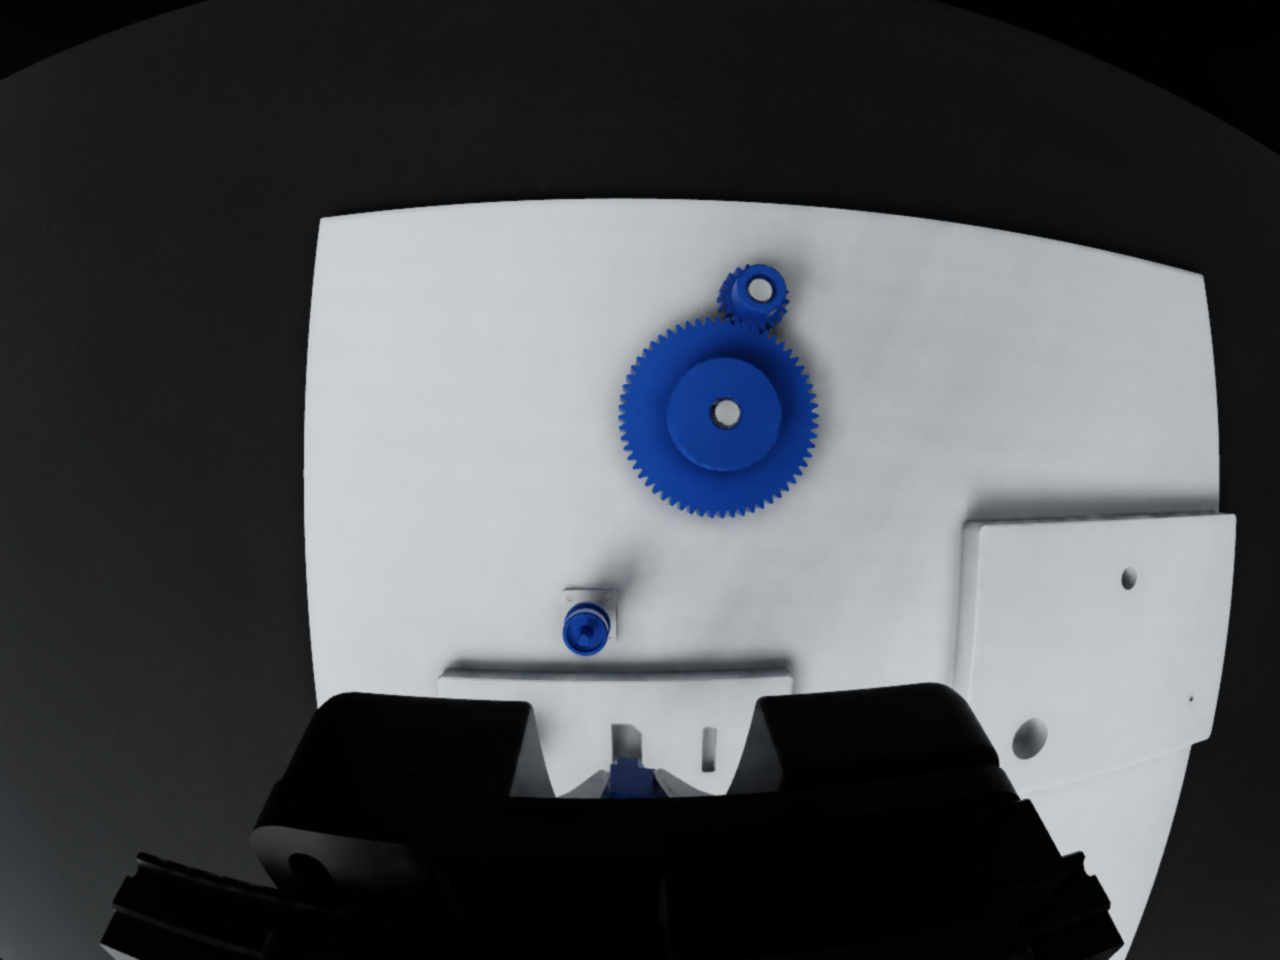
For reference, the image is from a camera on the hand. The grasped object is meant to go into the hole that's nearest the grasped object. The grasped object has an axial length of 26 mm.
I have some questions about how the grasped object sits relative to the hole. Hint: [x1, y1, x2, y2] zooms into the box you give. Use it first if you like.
[520, 690, 700, 870]
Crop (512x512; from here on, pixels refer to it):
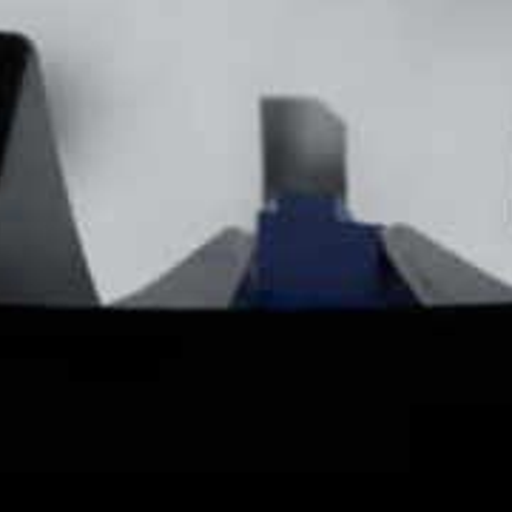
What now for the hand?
Shift the grasped object 2.4 mm away from the viewer. Then guide it straight in.
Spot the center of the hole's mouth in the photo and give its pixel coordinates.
[304, 169]
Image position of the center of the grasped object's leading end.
[304, 264]
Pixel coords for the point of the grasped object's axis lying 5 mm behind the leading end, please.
[305, 287]
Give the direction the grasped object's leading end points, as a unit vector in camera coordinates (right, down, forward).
[-0.03, -0.01, 1.00]
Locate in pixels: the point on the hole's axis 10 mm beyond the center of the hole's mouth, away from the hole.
[305, 205]
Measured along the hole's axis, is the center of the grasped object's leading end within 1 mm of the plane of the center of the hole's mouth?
No
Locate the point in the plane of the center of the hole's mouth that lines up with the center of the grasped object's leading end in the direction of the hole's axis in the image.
[303, 151]
